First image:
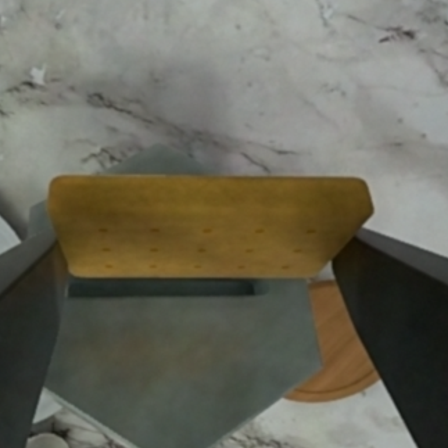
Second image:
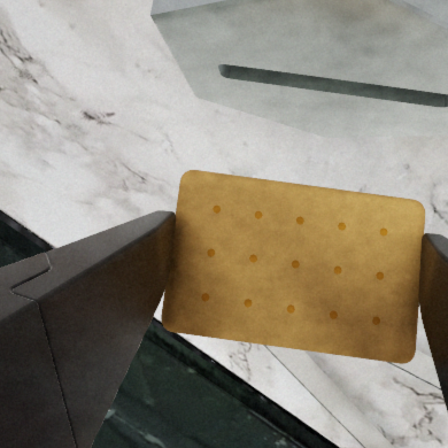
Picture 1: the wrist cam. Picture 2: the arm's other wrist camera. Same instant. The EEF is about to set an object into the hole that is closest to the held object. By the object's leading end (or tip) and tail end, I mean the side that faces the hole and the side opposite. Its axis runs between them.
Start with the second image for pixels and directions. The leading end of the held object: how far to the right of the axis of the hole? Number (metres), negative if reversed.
-0.0040

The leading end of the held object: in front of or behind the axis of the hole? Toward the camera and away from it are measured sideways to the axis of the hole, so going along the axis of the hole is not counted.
in front

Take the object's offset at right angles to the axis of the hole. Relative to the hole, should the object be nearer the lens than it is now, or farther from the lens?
Farther

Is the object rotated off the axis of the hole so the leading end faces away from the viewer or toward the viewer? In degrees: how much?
toward, 1 degree
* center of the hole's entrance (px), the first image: (165, 281)
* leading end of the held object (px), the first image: (192, 263)
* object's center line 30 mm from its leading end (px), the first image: (211, 207)
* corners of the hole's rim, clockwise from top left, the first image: (62, 266), (266, 264), (271, 296), (60, 298)
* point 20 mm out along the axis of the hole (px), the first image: (172, 257)
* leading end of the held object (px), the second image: (303, 186)
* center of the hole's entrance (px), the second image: (335, 86)
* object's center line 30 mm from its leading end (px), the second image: (286, 313)
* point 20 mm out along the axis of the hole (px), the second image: (324, 162)
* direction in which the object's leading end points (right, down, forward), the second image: [0.13, -0.98, 0.13]
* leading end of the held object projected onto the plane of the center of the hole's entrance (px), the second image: (319, 77)
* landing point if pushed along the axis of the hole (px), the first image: (180, 295)

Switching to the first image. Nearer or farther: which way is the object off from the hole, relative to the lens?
Nearer

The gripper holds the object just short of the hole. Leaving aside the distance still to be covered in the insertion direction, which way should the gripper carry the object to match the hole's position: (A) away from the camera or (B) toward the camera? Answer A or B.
A
